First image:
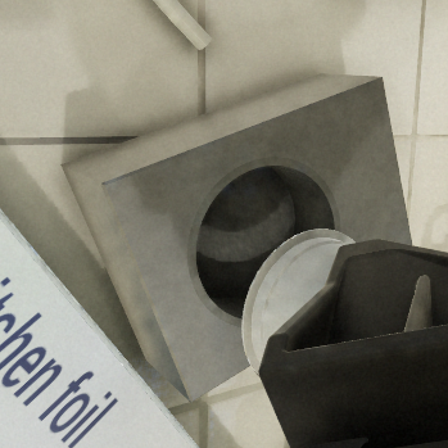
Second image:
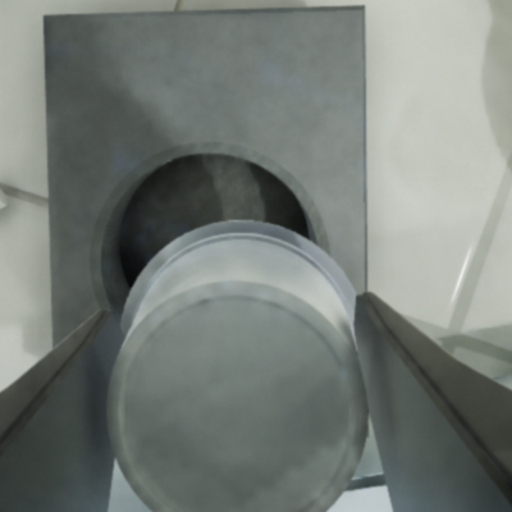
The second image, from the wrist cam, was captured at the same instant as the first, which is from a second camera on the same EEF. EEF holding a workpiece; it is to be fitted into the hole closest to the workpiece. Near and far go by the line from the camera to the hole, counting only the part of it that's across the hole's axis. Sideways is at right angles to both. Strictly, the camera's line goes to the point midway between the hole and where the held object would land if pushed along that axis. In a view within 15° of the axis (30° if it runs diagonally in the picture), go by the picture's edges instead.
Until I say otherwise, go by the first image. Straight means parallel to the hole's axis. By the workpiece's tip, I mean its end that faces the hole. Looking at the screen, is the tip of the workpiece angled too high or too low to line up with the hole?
Too low

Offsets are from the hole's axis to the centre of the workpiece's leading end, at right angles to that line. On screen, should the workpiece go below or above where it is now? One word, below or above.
above

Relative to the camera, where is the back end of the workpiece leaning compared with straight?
Away from the camera
